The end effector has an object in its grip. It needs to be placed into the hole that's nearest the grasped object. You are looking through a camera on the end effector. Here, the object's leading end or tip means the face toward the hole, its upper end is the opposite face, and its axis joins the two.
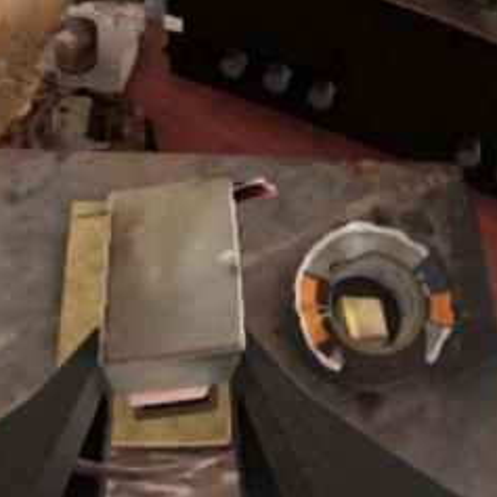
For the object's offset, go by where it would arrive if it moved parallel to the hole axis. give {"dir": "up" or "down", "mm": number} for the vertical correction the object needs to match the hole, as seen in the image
{"dir": "up", "mm": 3.3}
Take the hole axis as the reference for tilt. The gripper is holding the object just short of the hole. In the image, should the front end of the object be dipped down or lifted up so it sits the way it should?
up
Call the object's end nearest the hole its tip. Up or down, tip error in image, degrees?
Down 2°
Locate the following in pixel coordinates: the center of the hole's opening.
[175, 352]
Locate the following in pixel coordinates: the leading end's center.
[167, 342]
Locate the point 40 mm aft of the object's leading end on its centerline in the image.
[163, 286]
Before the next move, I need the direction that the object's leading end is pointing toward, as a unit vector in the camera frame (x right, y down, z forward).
[0.00, 0.62, 0.79]
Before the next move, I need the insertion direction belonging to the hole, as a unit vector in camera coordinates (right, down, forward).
[-0.01, 0.59, 0.81]
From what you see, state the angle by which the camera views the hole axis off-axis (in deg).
15°
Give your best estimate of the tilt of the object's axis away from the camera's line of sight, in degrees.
18°
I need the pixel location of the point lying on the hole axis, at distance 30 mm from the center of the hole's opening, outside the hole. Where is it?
[175, 326]
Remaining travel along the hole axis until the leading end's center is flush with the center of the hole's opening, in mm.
Can't tell exactly from nearly end-on: about 14 to 32 mm. A side view would help.
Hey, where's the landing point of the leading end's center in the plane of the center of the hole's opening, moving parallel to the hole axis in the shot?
[168, 362]
